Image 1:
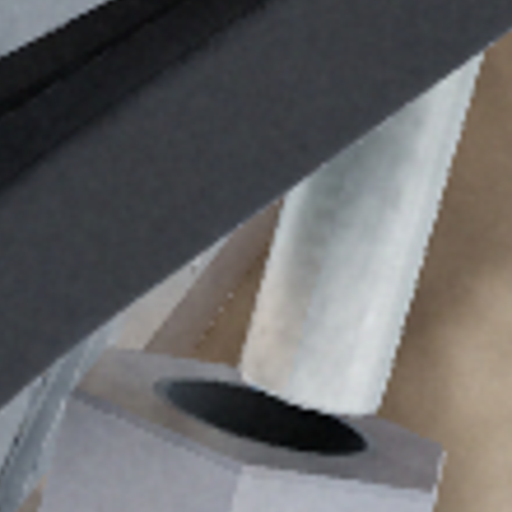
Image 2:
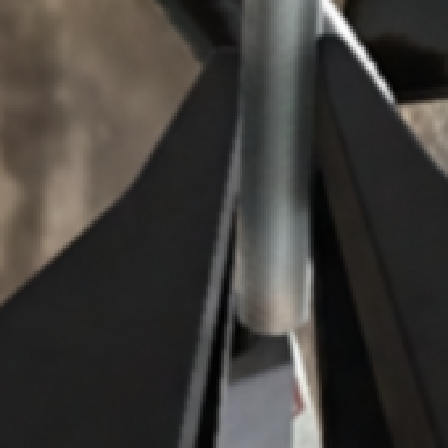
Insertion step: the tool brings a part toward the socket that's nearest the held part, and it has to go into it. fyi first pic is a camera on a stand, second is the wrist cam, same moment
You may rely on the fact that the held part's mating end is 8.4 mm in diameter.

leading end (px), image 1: [305, 399]
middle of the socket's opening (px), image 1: [266, 416]
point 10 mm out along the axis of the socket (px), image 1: [310, 258]
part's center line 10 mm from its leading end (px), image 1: [353, 232]
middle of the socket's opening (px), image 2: [200, 332]
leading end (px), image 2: [272, 319]
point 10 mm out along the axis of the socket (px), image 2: [200, 269]
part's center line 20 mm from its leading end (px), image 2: [278, 182]
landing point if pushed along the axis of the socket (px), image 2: [271, 342]
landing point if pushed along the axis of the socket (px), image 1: [288, 459]
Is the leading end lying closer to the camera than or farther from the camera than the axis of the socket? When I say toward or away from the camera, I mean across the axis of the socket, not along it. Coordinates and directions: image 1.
closer
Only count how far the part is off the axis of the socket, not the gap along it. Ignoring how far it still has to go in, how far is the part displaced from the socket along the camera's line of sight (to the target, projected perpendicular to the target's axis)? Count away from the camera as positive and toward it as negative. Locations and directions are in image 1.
-8.6 mm
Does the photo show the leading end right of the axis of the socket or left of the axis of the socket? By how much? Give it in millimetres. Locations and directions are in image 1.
1.9 mm right
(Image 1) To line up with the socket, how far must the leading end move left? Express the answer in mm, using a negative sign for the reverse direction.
+1.9
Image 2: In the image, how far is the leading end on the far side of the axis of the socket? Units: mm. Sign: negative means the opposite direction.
-2.0
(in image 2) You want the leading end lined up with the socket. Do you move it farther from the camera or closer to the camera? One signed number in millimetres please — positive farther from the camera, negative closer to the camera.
+2.0
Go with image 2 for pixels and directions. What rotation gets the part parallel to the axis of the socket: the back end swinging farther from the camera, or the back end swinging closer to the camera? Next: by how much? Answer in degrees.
0.1° farther
